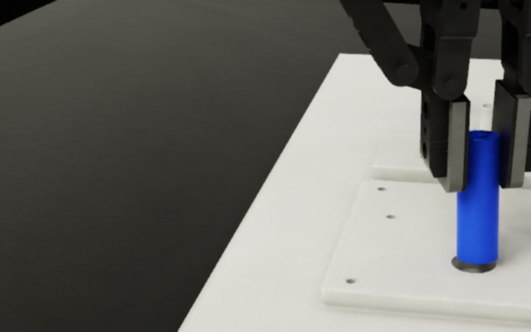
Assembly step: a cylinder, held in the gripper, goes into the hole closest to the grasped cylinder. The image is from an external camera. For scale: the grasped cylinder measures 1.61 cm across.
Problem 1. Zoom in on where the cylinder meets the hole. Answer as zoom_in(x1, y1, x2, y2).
zoom_in(311, 100, 531, 320)
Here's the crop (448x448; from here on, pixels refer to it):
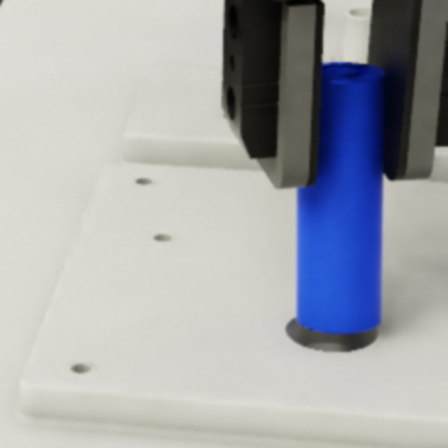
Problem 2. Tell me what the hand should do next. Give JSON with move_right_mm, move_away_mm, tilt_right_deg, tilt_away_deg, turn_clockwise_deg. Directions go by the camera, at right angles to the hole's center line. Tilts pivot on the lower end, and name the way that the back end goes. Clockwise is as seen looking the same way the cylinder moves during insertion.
{"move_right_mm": -1.2, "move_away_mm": -1.4, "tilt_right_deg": 2, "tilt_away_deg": -7, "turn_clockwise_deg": 0}
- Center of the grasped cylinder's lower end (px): (338, 321)
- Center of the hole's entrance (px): (331, 330)
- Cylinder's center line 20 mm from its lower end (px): (339, 221)
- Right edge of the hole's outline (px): (378, 333)
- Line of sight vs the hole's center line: 64 deg
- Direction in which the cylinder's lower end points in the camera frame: [0.04, 0.97, 0.25]
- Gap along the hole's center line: 1.5 mm
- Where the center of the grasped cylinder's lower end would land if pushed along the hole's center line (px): (338, 327)
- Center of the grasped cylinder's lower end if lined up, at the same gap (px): (332, 323)
